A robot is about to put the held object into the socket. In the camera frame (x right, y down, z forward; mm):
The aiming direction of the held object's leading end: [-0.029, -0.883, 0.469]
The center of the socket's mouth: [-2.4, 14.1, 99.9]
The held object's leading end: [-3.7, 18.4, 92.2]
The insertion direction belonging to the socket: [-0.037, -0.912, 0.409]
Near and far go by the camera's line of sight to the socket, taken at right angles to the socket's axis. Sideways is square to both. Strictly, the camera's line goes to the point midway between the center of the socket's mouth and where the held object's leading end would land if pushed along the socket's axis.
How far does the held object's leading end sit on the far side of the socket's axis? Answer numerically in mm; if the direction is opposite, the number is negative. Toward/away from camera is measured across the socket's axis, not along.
-5.3
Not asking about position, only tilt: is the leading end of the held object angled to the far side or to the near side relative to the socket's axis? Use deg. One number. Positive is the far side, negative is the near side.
4
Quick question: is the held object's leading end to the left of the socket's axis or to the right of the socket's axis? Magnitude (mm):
left, 1.6 mm
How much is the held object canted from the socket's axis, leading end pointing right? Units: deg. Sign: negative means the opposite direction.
1
